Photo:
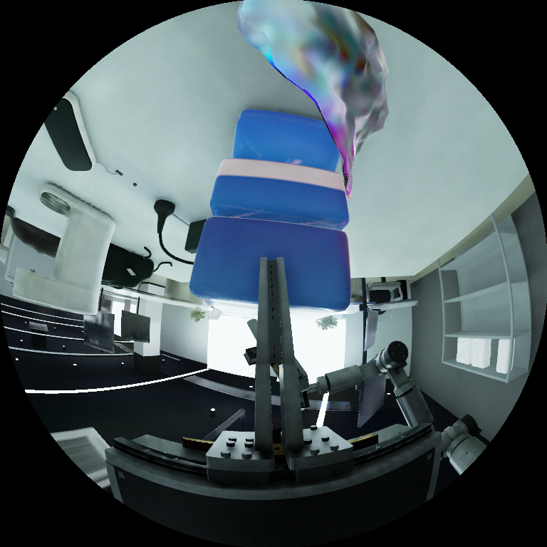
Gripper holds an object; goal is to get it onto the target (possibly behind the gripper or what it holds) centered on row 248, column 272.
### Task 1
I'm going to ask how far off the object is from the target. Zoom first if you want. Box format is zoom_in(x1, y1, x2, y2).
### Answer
zoom_in(210, 130, 450, 370)
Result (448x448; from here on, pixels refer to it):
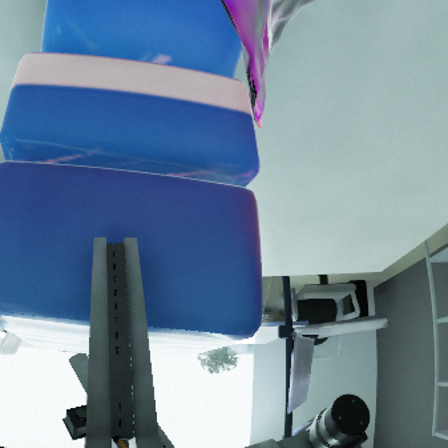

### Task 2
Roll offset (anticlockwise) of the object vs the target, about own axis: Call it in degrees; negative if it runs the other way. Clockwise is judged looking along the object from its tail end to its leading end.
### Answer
+4

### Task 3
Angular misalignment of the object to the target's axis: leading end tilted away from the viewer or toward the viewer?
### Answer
away

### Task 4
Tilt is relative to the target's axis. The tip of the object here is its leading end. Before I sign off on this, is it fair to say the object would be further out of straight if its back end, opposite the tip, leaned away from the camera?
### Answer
No

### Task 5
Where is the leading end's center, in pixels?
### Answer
(117, 239)

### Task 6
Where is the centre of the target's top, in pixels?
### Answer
(117, 220)

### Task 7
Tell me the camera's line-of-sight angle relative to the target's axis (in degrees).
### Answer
68 degrees

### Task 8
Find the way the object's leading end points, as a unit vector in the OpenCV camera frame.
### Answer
[0.09, -0.95, 0.31]

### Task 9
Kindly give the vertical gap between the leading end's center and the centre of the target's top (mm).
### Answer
10.6 mm
